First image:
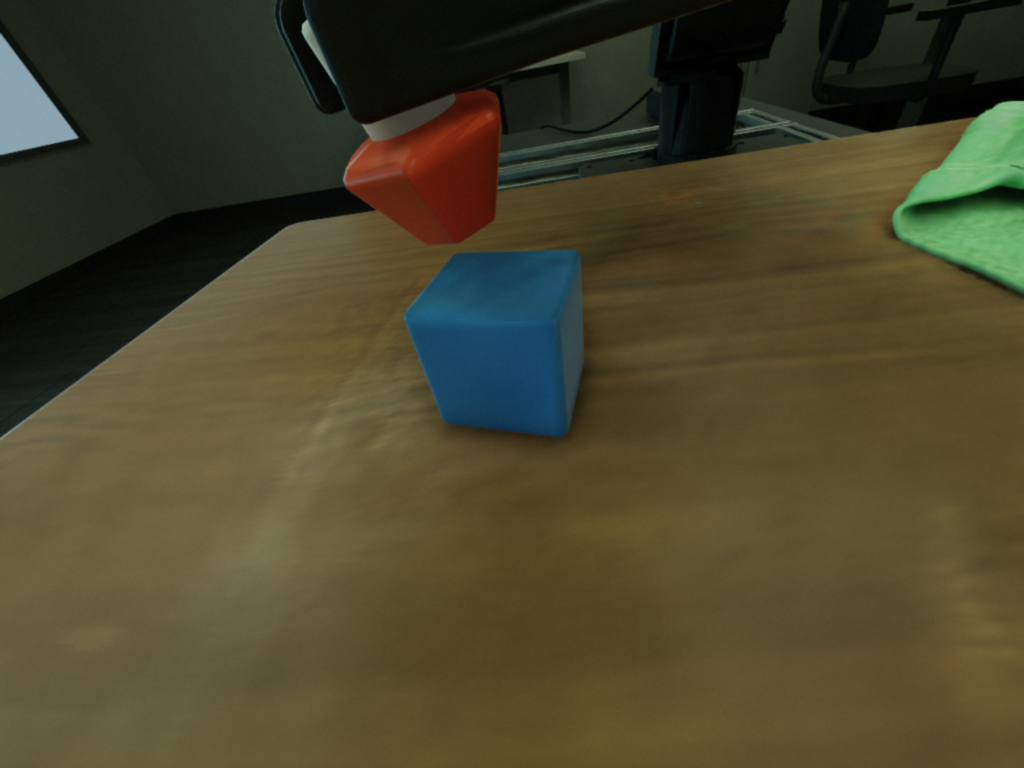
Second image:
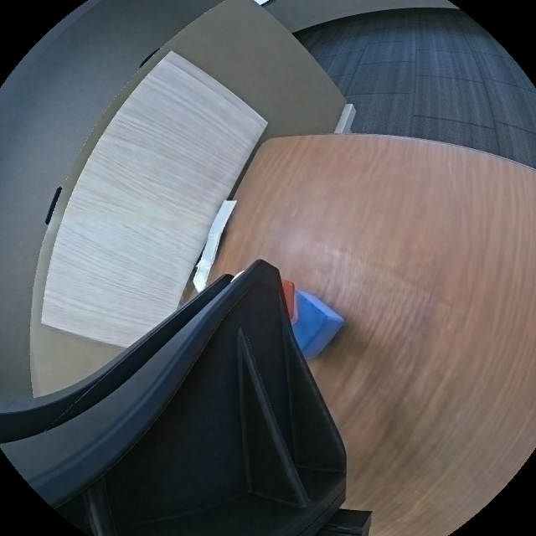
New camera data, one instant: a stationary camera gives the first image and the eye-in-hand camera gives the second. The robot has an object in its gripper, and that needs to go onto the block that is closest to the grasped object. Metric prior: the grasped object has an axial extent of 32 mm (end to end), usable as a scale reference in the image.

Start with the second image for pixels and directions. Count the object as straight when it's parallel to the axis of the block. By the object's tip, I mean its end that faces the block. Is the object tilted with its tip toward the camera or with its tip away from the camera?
It's tilted 4° with its tip toward the camera.
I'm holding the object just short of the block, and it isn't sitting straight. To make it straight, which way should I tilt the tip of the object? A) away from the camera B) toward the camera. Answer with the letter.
A
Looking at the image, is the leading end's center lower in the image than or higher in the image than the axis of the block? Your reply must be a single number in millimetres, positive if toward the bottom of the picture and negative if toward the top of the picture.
-3.9
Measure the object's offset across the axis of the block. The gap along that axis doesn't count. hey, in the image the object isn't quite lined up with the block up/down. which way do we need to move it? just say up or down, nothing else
down
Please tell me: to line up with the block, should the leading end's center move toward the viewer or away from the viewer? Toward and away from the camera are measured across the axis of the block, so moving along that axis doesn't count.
Away
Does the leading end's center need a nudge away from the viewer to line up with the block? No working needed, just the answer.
Yes
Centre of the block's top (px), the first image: (494, 278)
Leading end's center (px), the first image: (461, 223)
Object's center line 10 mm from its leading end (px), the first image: (436, 169)
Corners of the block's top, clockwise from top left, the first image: (453, 250), (581, 246), (555, 318), (395, 314)
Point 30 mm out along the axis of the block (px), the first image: (459, 96)
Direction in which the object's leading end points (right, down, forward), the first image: [0.33, 0.63, 0.71]
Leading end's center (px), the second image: (285, 315)
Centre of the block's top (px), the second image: (292, 323)
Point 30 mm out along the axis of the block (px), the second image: (256, 319)
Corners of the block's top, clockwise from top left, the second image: (291, 285), (328, 317), (292, 362), (260, 328)
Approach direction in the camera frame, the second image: [0.58, 0.27, 0.77]
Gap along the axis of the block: 11.1 mm
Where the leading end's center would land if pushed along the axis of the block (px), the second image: (296, 316)
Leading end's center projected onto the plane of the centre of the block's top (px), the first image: (473, 278)
